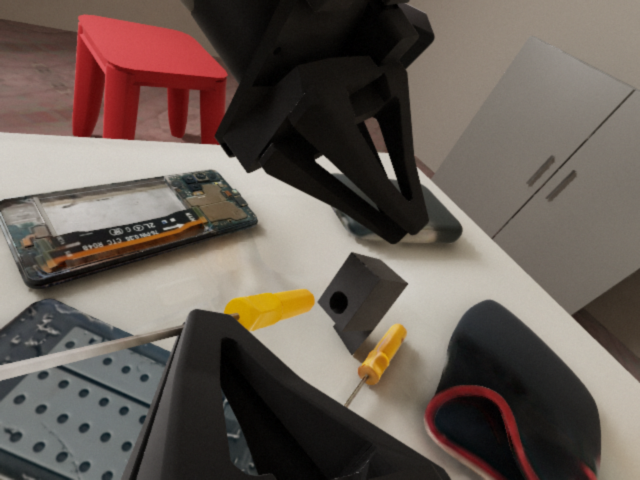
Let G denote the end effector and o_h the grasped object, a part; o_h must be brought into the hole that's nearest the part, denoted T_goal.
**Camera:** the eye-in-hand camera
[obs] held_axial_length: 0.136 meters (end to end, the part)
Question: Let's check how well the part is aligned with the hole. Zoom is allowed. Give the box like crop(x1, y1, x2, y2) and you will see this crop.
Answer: crop(270, 170, 450, 350)
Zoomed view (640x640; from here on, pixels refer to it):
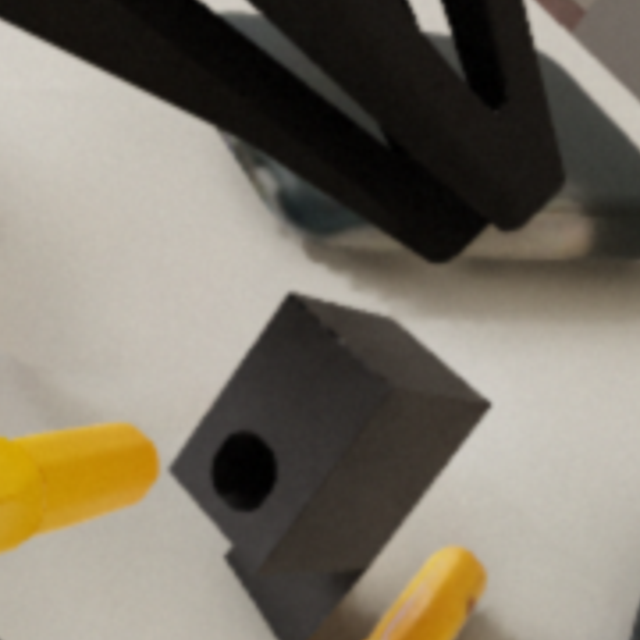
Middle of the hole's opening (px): [243, 471]
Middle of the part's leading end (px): [129, 462]
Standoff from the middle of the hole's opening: 31 mm
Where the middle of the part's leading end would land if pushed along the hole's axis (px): [258, 470]

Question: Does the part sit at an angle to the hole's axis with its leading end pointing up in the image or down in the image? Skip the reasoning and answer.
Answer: Up

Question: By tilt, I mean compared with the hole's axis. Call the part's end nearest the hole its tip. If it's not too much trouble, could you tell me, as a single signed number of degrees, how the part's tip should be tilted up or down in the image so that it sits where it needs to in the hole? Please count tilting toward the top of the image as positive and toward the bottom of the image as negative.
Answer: -8°

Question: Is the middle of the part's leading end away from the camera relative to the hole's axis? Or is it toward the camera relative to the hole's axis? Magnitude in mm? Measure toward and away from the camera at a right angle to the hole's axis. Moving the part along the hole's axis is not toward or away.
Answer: Toward, 3 mm

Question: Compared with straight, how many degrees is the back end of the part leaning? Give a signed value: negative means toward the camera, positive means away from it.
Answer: -13°

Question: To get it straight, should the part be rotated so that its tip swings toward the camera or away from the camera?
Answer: Toward the camera
